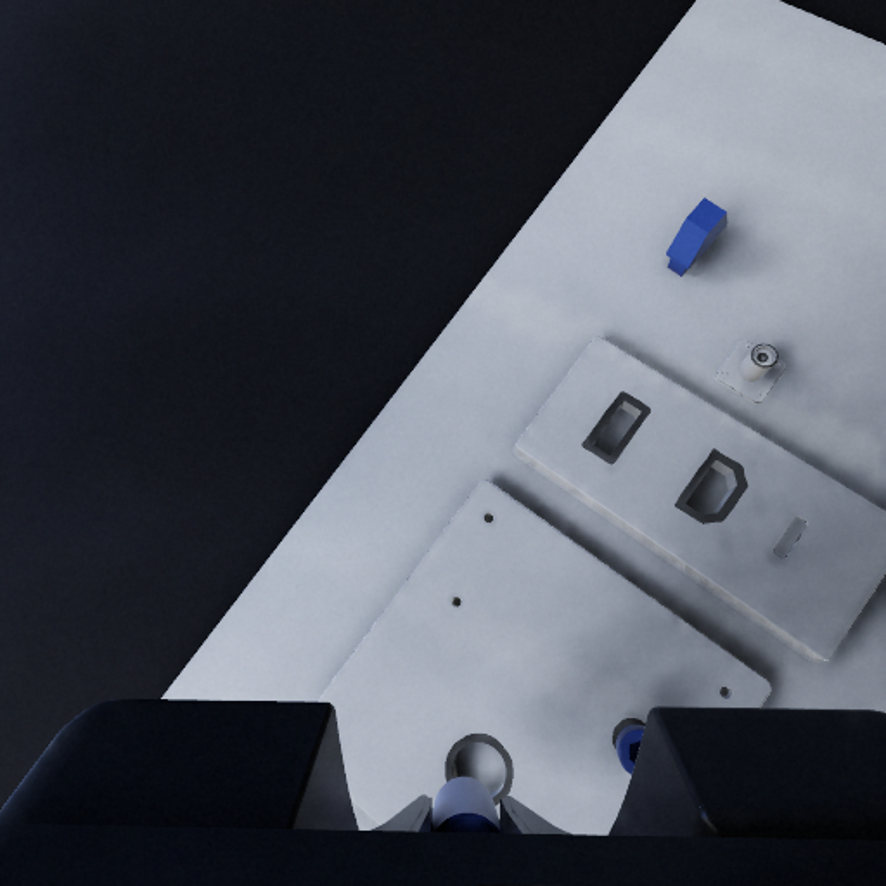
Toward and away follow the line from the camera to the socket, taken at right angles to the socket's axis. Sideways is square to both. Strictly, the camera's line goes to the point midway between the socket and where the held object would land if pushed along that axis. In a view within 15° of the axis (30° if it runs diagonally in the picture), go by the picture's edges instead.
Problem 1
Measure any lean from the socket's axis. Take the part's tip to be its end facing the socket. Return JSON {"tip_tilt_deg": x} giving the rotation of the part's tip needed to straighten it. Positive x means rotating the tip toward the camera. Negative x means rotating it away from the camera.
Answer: {"tip_tilt_deg": 9}

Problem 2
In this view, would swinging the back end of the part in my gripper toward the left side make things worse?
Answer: No

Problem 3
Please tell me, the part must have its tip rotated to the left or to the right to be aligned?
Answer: To the right.
